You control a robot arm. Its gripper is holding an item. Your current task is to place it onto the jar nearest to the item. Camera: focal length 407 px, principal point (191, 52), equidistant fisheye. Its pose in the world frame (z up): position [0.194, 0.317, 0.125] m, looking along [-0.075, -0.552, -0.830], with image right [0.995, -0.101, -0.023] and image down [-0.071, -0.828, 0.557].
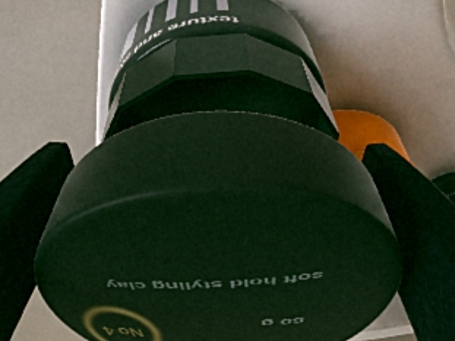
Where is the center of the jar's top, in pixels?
(220, 166)
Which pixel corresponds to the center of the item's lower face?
(218, 240)
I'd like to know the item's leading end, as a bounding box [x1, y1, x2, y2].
[59, 107, 377, 314]
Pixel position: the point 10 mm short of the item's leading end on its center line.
(218, 276)
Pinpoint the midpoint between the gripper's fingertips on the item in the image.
(219, 178)
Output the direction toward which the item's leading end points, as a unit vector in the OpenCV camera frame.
[0.05, -0.43, 0.90]
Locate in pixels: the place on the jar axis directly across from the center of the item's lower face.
(222, 247)
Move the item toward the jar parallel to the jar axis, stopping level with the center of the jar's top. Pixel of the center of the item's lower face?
(216, 158)
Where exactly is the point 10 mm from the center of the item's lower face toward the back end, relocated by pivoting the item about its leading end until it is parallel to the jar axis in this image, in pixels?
(219, 279)
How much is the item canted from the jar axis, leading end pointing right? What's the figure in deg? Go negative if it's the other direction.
1
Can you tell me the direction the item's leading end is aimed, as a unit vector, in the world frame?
[0.01, -0.15, -0.99]
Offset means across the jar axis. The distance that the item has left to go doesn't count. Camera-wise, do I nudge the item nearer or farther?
farther
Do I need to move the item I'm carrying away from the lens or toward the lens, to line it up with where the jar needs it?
I need to move it away from the lens.
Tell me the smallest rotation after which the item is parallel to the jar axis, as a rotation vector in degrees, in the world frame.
[9, 1, 0]
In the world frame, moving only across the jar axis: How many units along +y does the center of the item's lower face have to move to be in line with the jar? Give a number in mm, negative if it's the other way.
-3
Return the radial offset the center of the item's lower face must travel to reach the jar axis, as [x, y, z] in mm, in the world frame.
[0.7, -3.3, 0.0]
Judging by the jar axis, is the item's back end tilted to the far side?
No
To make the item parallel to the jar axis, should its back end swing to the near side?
No
